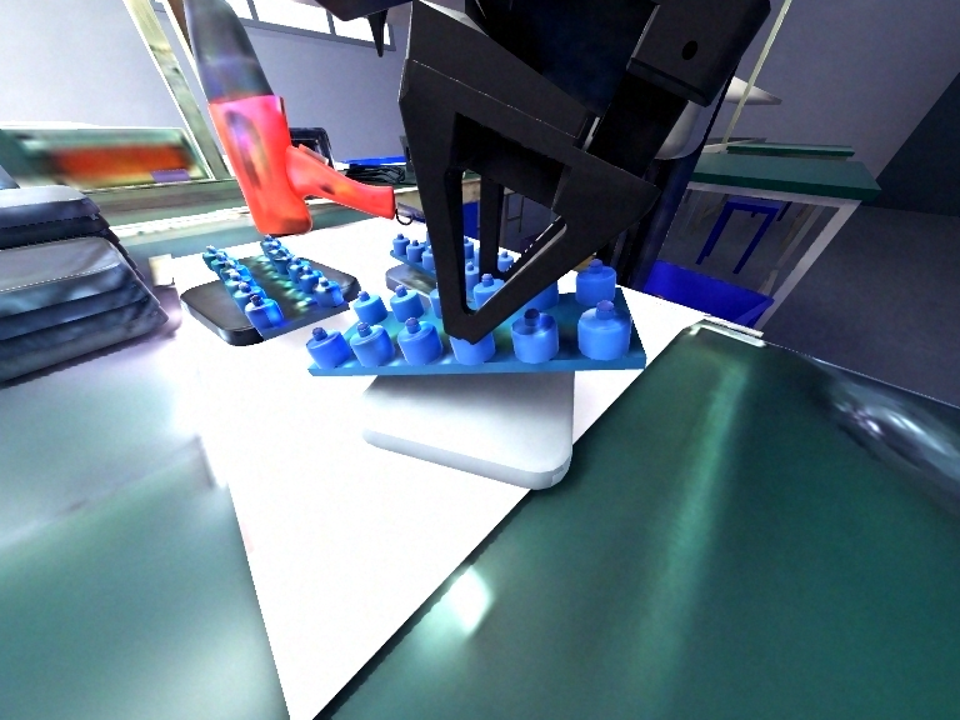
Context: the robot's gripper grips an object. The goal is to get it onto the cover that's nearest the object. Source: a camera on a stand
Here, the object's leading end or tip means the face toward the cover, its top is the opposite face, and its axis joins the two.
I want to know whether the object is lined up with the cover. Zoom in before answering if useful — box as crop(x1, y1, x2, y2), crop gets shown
crop(200, 170, 710, 680)
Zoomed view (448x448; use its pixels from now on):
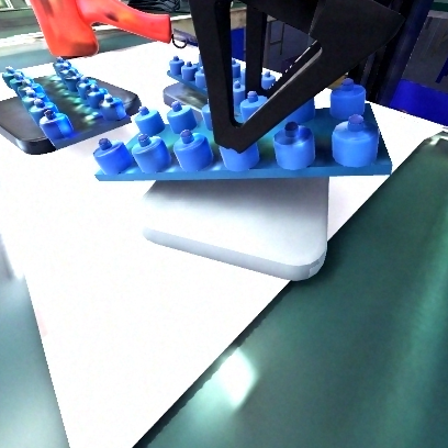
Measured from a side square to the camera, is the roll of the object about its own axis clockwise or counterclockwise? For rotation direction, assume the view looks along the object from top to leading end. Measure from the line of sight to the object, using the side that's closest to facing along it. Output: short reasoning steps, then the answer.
Across its leading end, its midline runs from (126, 153) to (378, 138)
Square to the camera, that would run from (104, 185) to (355, 110)
So it's rolled about 24° clockwise
Answer: clockwise
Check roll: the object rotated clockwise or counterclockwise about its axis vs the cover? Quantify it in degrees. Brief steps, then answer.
Across its leading end, its midline runs from (126, 153) to (378, 138)
Matched to the cover, that would run from (130, 150) to (379, 142)
So it's rolled about 3° counterclockwise
Answer: counterclockwise, 3°
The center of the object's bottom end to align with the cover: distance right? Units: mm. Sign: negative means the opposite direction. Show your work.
Leading end at (232, 147), cover at (244, 175)
Gap along the axis ≈ 24.5 mm
Pushed straight on, it lands at (232, 175)
Its miss has a component of 12.0 px left
Scale that way ≈ 1.42 px/mm
Offset = 12.0 / 1.42 = 8.5 mm
Answer: +8.5
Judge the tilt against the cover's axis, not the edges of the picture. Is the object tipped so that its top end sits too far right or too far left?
left
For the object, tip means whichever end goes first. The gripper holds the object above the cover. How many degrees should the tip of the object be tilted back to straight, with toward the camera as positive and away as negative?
-4°
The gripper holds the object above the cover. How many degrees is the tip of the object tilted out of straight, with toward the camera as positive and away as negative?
+4°
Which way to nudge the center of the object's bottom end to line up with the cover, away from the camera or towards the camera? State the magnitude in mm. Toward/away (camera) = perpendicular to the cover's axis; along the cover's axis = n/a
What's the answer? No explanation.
away, 0.3 mm
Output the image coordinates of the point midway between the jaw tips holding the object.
(243, 126)
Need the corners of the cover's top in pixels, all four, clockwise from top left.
(202, 122), (330, 143), (326, 274), (121, 220)
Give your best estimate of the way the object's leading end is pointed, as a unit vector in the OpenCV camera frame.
[0.22, 0.78, 0.58]
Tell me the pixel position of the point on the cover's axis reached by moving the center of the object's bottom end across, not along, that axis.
(245, 146)
